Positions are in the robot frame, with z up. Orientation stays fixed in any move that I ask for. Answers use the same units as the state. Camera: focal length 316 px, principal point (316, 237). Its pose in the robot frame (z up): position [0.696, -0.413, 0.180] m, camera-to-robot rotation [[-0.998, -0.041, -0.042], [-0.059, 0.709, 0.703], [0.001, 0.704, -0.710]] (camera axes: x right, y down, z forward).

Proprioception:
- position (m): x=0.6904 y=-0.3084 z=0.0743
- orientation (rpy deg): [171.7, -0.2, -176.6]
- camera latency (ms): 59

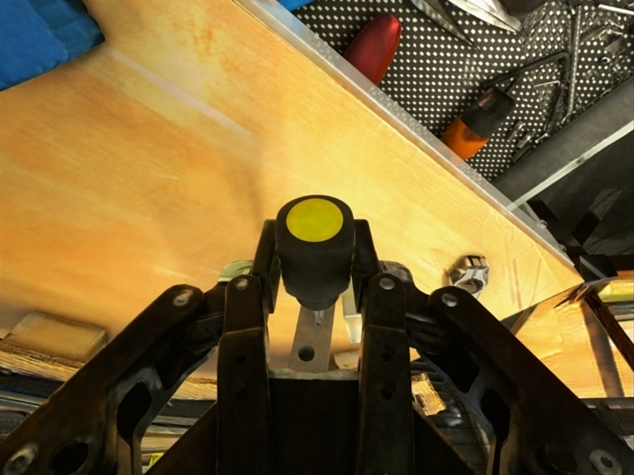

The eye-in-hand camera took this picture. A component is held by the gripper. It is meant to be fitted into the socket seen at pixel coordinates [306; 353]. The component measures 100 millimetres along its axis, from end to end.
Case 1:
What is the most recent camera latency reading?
59 ms
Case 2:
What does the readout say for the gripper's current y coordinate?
-0.3084 m
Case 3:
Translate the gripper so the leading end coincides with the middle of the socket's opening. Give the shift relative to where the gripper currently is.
x=0.0077 y=0.0049 z=0.0166
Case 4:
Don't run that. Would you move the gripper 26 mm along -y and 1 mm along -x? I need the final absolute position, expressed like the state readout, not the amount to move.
x=0.6894 y=-0.3344 z=0.0743
